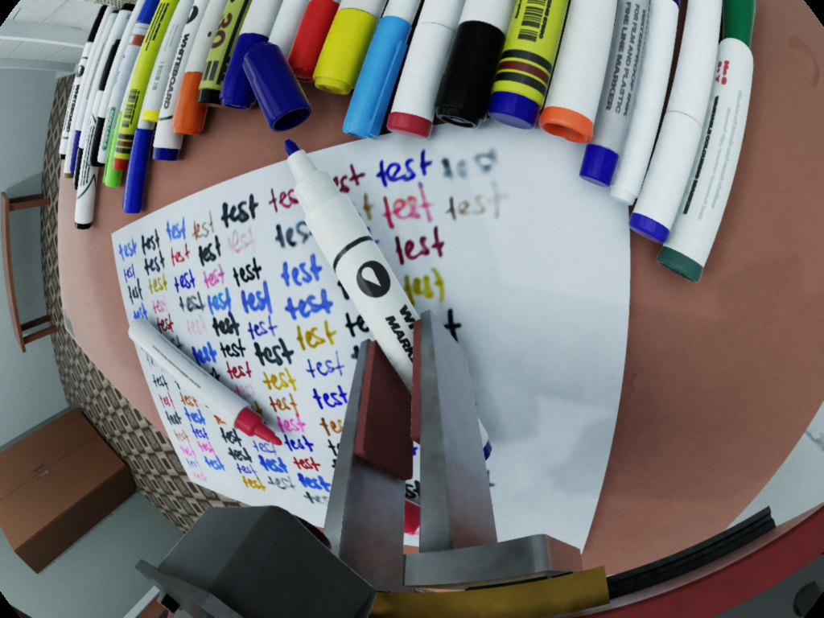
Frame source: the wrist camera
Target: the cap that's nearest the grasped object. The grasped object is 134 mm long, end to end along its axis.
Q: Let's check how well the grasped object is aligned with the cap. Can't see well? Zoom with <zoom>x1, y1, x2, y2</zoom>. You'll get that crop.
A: <zoom>210, 50, 370, 210</zoom>
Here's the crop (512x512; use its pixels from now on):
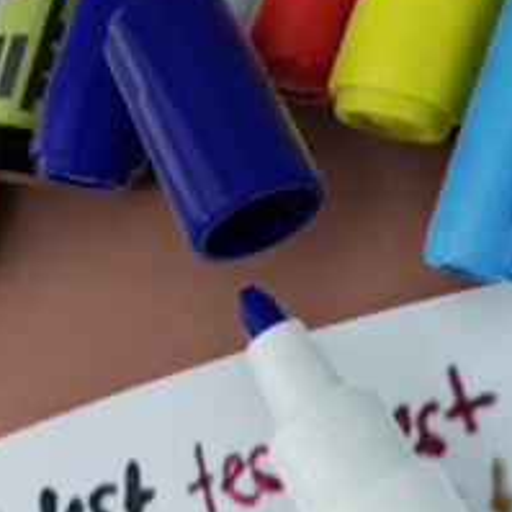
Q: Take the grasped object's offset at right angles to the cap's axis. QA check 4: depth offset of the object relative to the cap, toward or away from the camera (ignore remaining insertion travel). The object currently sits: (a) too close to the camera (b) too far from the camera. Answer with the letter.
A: a
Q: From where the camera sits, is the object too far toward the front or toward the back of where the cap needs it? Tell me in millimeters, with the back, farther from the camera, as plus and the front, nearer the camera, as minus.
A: -8.5 mm
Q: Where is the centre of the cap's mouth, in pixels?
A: [260, 223]
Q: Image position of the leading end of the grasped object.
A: [244, 284]
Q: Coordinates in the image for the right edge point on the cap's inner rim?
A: [316, 197]
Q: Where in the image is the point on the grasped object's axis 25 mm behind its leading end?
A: [359, 485]
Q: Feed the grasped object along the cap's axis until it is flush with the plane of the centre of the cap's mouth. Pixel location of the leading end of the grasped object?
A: [210, 214]
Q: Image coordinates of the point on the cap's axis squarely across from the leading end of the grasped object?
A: [293, 290]
